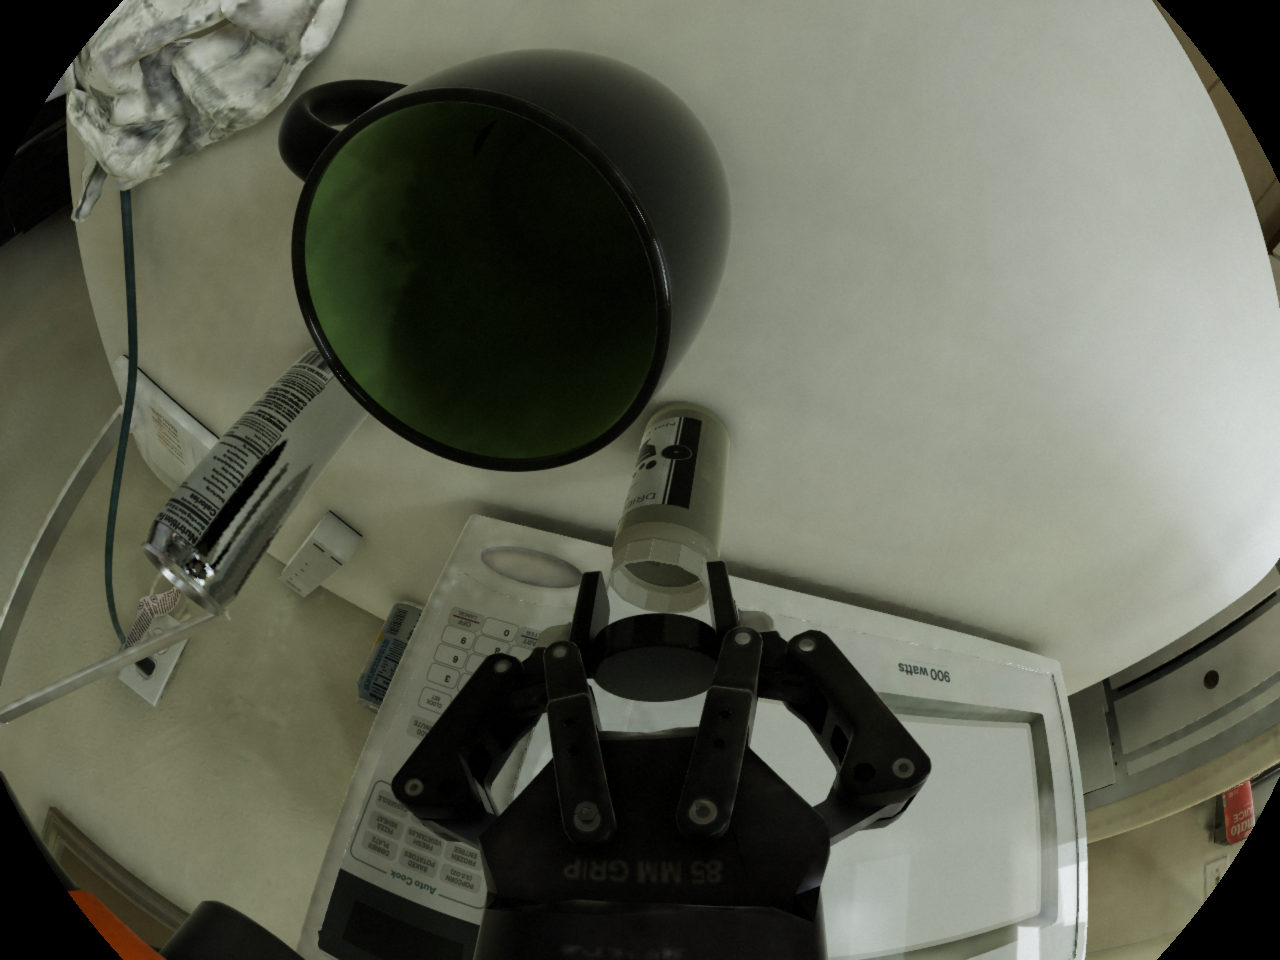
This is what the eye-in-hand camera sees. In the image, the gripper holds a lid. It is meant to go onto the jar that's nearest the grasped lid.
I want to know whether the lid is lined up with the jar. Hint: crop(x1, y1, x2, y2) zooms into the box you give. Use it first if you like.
crop(560, 530, 760, 730)
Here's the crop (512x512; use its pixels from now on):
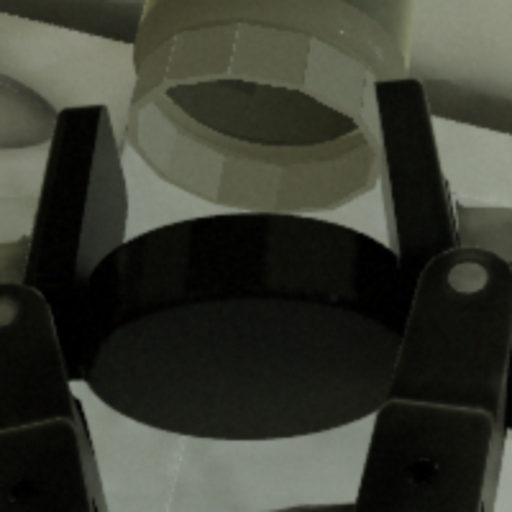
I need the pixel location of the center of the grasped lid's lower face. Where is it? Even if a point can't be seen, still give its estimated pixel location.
(249, 301)
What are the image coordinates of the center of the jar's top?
(254, 150)
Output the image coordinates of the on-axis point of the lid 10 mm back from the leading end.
(250, 365)
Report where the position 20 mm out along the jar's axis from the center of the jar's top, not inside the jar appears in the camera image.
(230, 270)
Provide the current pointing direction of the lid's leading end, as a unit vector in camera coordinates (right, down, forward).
[0.01, -0.65, 0.76]
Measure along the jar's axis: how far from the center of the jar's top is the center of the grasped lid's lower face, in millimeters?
24.2 mm
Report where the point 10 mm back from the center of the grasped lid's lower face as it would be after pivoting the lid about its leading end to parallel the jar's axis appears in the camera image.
(236, 367)
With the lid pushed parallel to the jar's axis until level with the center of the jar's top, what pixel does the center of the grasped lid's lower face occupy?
(276, 154)
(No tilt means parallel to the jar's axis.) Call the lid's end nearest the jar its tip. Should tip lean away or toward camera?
toward
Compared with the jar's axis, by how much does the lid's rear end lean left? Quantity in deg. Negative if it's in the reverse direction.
-10
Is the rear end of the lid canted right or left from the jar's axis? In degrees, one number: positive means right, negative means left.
+10
